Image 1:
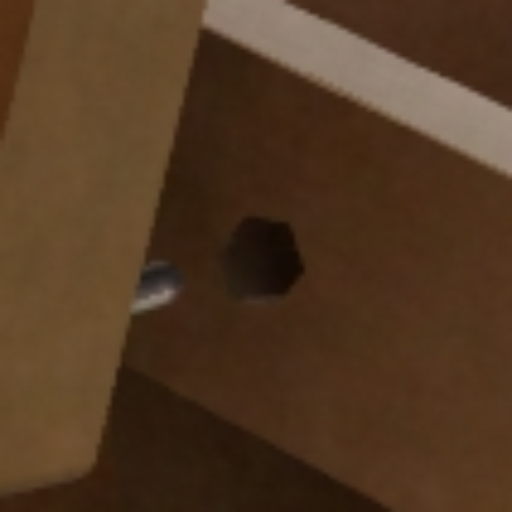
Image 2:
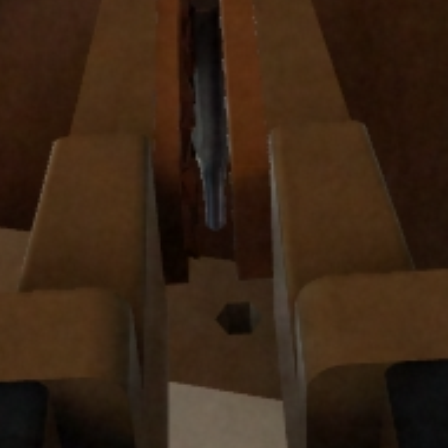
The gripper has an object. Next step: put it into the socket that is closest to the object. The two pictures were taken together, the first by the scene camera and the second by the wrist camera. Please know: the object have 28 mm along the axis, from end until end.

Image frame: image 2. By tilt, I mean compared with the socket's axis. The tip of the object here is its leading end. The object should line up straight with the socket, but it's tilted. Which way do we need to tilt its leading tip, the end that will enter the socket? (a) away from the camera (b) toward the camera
a
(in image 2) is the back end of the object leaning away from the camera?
yes
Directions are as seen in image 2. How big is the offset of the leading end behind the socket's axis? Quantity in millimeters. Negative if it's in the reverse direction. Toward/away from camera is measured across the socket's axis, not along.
+0.5
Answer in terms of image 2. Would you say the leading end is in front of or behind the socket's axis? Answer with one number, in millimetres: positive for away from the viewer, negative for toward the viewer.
+0.5
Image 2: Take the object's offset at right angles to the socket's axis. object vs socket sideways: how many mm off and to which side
2.0 mm, left
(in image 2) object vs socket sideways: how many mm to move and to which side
2.0 mm, right
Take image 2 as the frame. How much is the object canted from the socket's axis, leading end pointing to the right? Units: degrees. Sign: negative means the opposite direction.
-1
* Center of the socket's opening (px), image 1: (260, 261)
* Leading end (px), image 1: (168, 281)
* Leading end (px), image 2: (215, 226)
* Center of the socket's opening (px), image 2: (239, 318)
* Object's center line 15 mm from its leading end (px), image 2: (210, 111)
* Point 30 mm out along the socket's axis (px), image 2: (227, 126)
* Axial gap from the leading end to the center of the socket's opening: 15.1 mm
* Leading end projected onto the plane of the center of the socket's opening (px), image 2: (222, 315)
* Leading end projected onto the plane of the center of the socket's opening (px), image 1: (290, 275)
